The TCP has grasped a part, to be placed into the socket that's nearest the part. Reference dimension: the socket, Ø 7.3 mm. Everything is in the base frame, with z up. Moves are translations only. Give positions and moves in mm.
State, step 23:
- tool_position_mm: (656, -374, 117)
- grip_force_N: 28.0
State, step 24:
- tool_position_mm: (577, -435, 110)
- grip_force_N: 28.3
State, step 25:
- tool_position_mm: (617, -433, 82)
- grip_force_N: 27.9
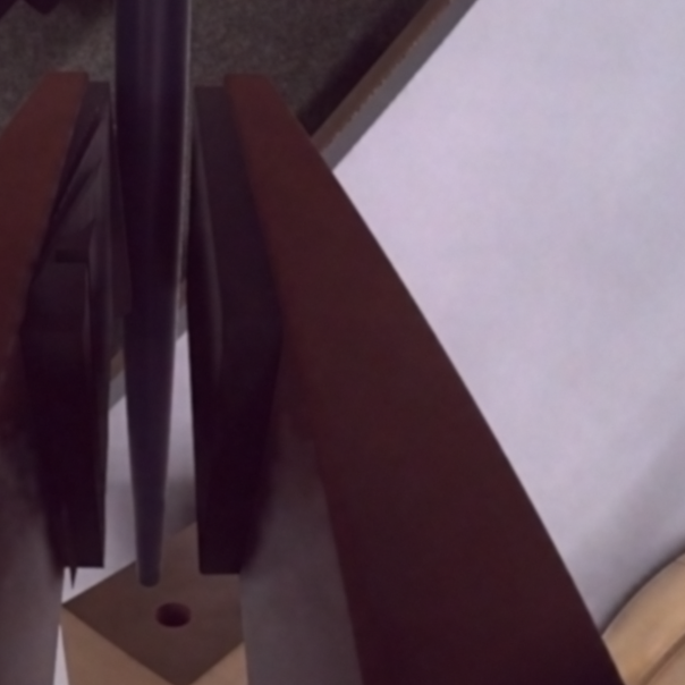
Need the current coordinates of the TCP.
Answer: (617, -433, 82)
